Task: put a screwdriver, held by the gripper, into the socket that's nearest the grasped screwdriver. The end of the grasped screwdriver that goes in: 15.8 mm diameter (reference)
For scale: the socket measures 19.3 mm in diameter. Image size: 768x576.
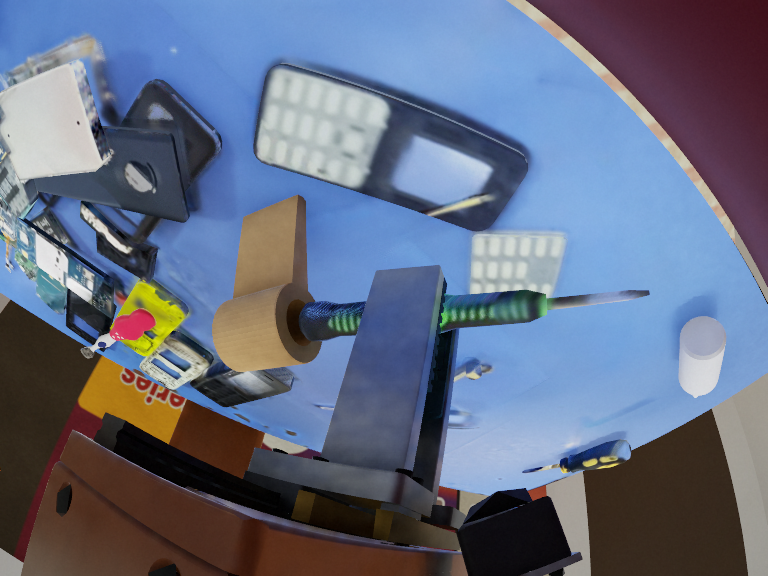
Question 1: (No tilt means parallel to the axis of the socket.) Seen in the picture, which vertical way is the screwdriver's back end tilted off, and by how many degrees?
Down, 6.9°
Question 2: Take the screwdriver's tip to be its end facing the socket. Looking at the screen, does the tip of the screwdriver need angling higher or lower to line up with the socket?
Lower
